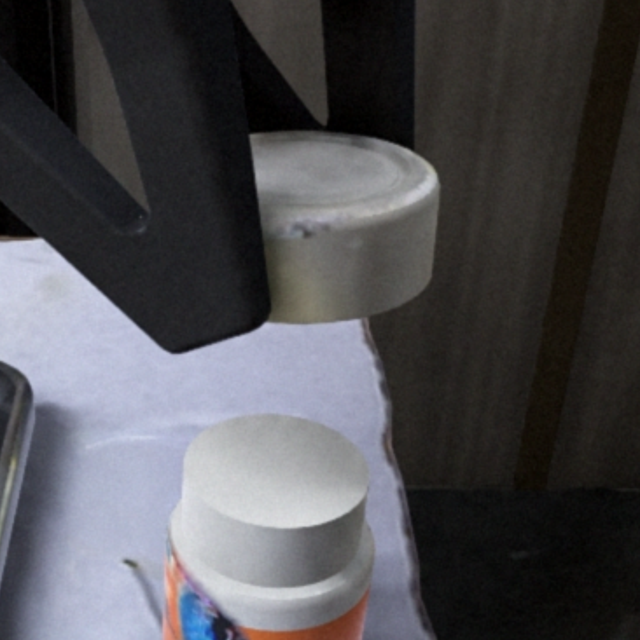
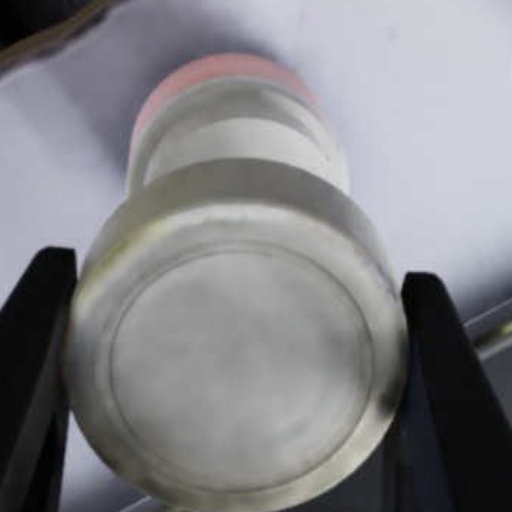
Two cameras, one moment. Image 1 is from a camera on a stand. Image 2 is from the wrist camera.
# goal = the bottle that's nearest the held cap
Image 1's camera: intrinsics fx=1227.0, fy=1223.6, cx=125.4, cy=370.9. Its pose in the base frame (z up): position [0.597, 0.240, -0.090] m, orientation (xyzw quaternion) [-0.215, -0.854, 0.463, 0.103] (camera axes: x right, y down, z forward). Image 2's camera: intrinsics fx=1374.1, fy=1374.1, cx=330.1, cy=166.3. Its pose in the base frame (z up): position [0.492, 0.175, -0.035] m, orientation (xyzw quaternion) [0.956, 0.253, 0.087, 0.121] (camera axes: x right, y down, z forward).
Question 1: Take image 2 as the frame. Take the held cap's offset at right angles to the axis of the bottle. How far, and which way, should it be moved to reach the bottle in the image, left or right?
1.9 mm right

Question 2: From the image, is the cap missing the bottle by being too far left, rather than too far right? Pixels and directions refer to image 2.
Yes

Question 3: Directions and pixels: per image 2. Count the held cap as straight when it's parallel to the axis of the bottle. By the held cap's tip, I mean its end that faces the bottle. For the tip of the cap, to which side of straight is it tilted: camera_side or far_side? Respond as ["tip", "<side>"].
["tip", "camera_side"]

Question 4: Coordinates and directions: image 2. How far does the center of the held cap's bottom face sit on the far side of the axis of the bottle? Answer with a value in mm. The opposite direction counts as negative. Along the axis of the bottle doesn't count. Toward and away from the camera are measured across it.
-0.4

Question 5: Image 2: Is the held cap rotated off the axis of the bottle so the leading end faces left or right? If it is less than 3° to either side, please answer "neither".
right

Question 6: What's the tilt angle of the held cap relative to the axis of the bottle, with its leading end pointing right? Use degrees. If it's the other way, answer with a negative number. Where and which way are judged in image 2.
+4

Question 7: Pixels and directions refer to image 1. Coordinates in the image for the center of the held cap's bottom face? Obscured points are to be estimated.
(294, 269)

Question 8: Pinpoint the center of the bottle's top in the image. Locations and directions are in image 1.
(275, 467)

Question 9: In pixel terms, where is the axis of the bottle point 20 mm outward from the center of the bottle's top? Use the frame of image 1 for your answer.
(282, 338)

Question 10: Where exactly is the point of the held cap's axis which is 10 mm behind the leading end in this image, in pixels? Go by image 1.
(294, 189)

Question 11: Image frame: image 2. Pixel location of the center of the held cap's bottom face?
(237, 310)

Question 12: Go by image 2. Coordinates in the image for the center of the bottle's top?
(244, 219)

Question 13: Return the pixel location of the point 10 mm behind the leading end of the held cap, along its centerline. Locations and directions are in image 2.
(235, 360)

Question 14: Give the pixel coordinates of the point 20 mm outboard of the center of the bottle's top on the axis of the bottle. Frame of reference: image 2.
(252, 279)

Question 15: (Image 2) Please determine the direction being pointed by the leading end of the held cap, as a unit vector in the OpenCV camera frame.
[-0.04, -0.35, 0.94]

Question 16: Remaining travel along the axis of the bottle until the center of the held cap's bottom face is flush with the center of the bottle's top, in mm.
28.8 mm

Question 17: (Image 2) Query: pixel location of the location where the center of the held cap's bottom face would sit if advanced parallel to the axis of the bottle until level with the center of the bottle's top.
(228, 218)

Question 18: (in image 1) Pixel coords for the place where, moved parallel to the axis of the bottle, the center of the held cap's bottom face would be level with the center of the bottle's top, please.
(283, 460)

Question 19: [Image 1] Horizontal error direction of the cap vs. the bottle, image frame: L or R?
R

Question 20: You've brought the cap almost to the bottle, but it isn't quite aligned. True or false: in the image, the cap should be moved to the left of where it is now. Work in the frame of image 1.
True
